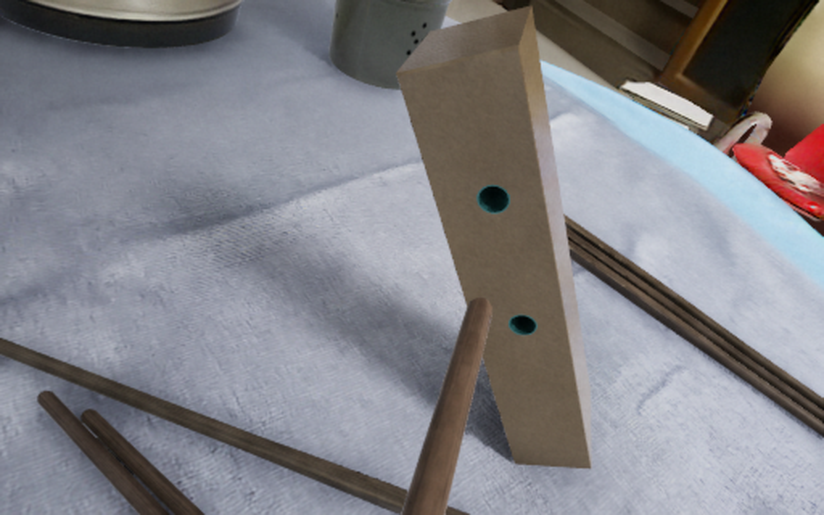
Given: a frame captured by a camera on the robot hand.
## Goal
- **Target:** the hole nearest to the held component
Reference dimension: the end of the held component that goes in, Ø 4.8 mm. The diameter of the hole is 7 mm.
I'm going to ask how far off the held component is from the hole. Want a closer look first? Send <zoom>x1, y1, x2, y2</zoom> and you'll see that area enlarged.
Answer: <zoom>290, 120, 680, 510</zoom>
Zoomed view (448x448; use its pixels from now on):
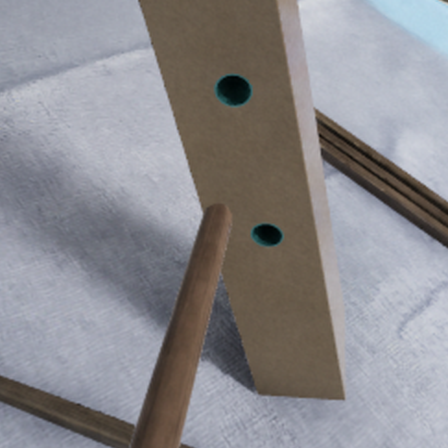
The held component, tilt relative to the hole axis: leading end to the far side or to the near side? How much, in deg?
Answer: 3° to the far side
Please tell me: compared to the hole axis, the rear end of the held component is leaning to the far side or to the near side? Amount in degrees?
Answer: 3° to the near side
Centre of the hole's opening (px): (233, 90)
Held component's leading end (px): (219, 211)
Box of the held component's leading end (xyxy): [204, 199, 234, 222]
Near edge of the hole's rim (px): (236, 75)
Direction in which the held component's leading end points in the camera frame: [0.28, -0.55, 0.79]
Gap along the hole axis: 37 mm
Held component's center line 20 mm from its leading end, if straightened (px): (196, 313)
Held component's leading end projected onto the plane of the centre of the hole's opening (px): (247, 87)
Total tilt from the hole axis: 4°
